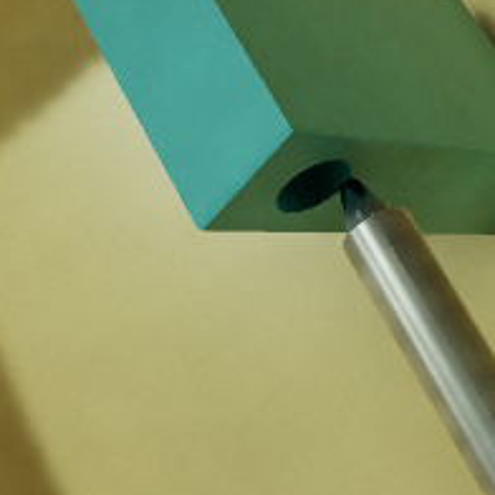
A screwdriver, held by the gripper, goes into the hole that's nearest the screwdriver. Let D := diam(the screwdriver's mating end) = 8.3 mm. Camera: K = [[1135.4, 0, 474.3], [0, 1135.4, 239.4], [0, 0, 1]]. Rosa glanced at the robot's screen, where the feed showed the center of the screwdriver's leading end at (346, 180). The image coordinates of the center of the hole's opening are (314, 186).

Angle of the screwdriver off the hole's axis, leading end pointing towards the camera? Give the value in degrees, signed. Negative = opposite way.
-1
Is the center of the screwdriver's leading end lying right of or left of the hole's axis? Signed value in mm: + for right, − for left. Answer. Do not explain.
3.4
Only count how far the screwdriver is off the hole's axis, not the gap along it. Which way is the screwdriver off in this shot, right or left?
It's off to the right.
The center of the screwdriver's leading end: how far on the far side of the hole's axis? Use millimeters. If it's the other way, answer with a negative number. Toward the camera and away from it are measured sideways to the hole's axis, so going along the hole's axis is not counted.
2.1
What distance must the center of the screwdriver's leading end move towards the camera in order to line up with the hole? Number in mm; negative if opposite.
2.1
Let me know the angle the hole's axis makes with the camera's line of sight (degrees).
64°
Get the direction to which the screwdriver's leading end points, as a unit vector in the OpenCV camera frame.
[-0.50, -0.79, 0.36]
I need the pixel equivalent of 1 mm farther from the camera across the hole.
4.0
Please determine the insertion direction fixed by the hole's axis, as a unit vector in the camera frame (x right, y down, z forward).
[-0.51, -0.79, 0.33]
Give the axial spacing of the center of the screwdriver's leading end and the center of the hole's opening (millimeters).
0.3 mm
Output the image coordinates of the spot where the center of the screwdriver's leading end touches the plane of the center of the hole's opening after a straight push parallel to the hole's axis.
(345, 178)
